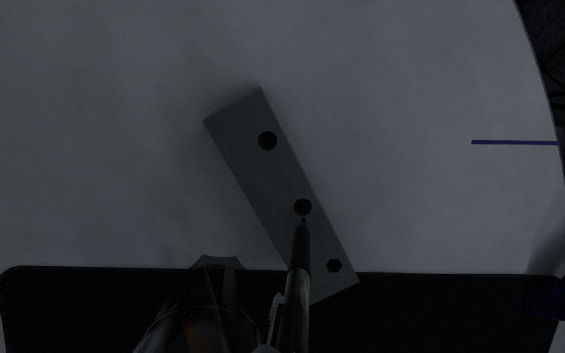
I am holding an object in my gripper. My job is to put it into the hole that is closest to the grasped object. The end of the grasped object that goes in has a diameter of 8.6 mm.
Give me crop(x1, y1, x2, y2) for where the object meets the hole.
crop(270, 190, 370, 290)
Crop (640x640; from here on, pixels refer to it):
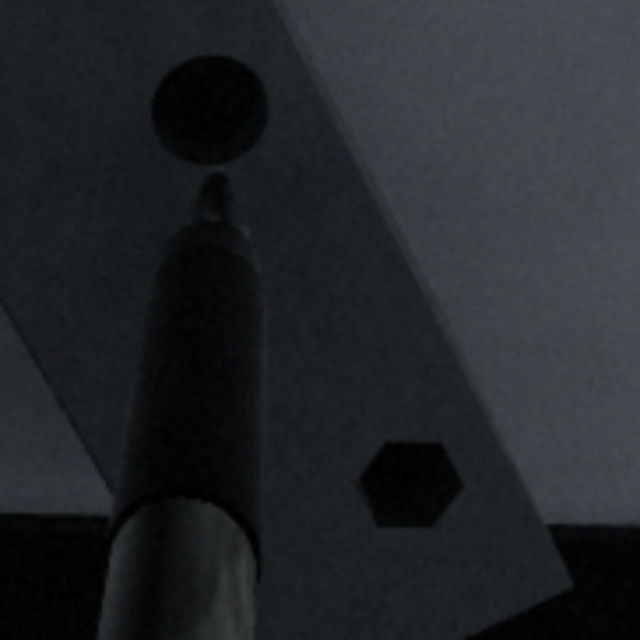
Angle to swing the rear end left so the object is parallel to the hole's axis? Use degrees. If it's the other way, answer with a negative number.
-6
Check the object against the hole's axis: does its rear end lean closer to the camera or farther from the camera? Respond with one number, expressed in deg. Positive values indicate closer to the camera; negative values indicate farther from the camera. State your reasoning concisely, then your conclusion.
Leading end at [217, 184]
50 mm back along its center line: [195, 428]
If it were straight, that would be at [312, 499]
The difference has a component of 95.3 px closer to the camera
At about 14.25 px/mm, that's 95.3 / 14.25 = 6.7 mm
Its rear end leans asin(6.7 / 50) = 8° that way, so its leading end points farther from the camera
So: 8
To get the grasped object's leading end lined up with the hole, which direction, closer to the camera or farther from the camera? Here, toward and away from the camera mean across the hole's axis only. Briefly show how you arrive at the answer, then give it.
Leading end at [217, 184], hole at [210, 110]
Gap along the axis ≈ 3.9 mm
Pushed straight in, it lands at [212, 166]
Its miss has a component of 53.9 px farther from the camera
Scale that way ≈ 10.91 px/mm
Offset = 53.9 / 10.91 = 4.9 mm
So: Closer
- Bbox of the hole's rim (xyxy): [151, 55, 268, 165]
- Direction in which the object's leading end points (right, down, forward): [0.09, -0.19, 0.98]
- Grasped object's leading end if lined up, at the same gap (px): [215, 127]
